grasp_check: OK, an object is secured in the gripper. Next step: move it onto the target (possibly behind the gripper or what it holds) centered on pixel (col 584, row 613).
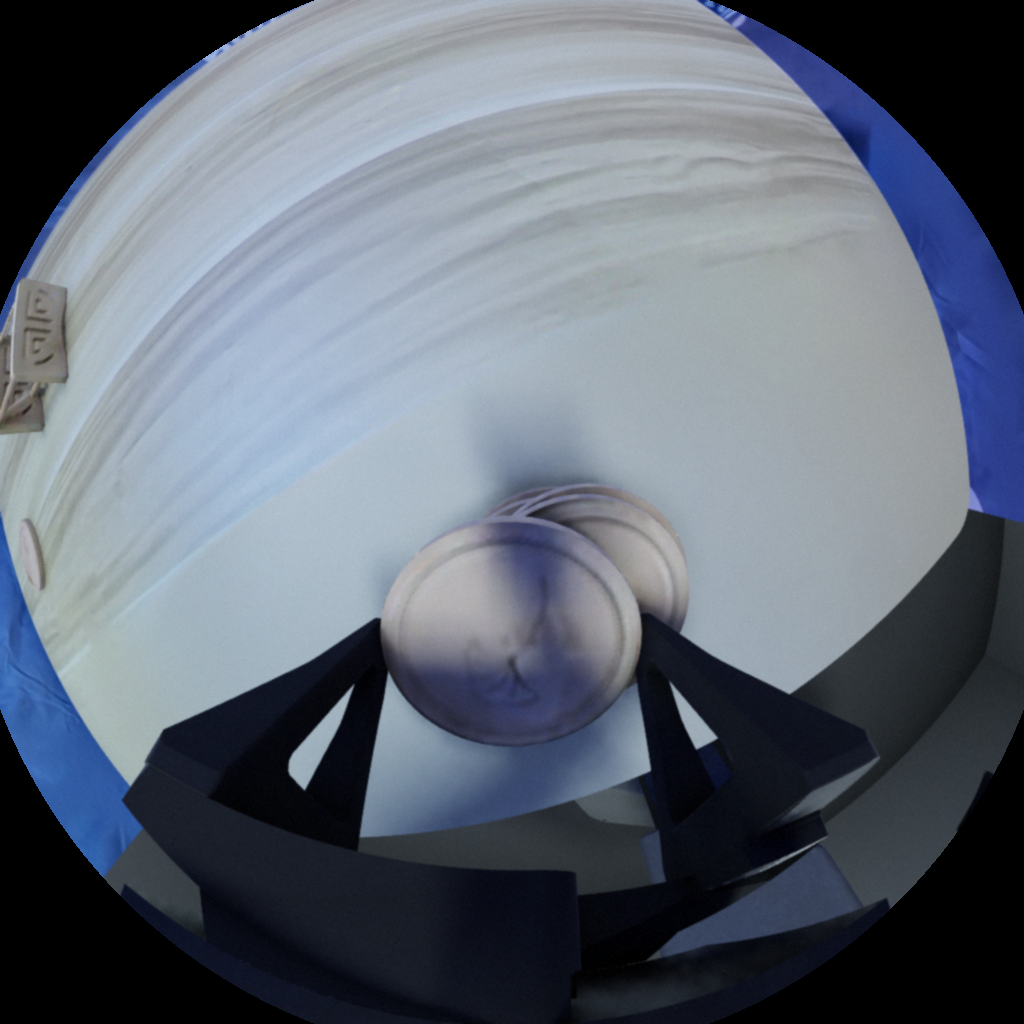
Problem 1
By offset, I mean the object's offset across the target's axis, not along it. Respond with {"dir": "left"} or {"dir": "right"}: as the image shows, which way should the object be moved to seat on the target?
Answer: {"dir": "right"}
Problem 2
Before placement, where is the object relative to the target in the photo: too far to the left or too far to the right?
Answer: It's too far to the left.
